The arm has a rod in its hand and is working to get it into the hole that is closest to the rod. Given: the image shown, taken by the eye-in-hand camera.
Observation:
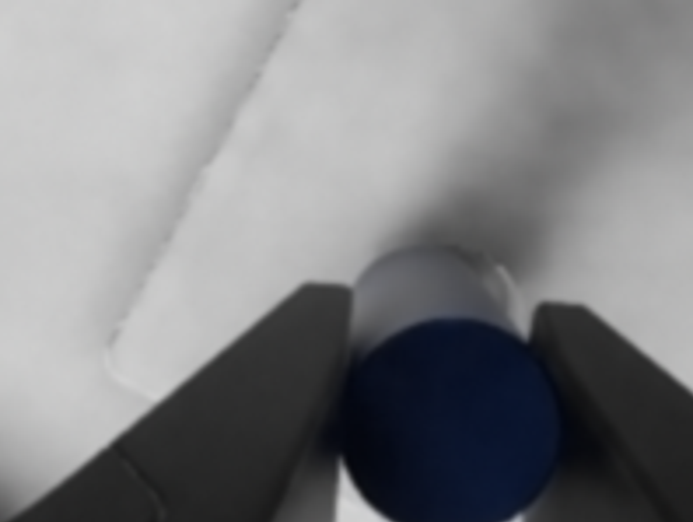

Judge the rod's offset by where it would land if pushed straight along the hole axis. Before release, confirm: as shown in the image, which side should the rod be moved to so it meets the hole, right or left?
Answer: Right
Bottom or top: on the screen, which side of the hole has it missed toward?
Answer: top
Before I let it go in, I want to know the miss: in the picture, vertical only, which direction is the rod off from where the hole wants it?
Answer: Up
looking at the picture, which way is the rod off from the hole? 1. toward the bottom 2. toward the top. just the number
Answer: 2
